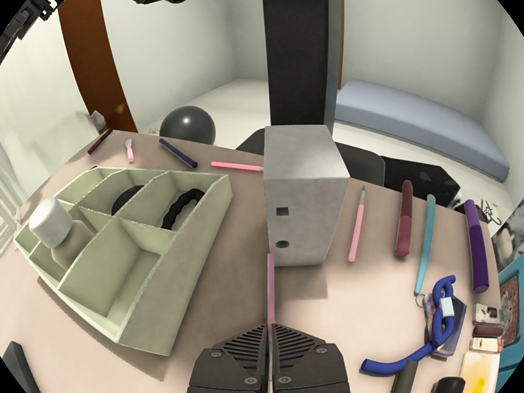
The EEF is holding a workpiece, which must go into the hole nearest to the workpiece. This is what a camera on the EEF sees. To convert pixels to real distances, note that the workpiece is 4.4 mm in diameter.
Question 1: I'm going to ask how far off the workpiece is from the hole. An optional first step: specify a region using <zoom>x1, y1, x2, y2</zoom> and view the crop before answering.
<zoom>220, 210, 320, 310</zoom>
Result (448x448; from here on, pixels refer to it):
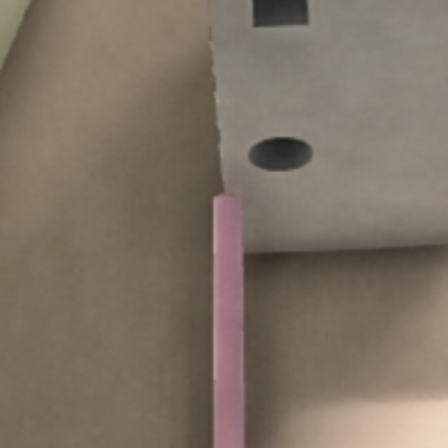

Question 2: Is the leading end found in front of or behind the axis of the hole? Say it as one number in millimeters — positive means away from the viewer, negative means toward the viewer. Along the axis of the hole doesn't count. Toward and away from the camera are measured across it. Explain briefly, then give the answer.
Leading end at [227, 194], hole at [280, 154]
Gap along the axis ≈ 2.4 mm
Pushed straight in, it lands at [227, 182]
Its miss has a component of 26.2 px away from the viewer
Scale that way ≈ 3.25 px/mm
Offset = 26.2 / 3.25 = 8.1 mm
So: 8.1

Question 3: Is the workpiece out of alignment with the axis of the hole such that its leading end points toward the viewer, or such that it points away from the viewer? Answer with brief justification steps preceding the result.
If it were straight, the workpiece would be seen about 60° from end-on
It's seen about 75° from end-on
Its back end leans 75 - 60 = 15° away from the viewer, so its leading end points toward the viewer
So: toward

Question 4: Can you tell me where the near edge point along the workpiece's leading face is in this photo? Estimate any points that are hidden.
[227, 191]

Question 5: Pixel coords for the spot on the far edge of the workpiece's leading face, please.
[227, 198]

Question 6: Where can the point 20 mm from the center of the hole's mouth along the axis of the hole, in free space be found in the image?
[284, 272]

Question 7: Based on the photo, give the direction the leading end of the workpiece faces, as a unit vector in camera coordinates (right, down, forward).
[0.00, -0.86, 0.51]

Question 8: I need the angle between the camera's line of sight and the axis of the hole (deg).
58

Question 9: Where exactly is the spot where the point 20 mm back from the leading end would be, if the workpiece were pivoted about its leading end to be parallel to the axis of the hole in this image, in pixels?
[226, 309]
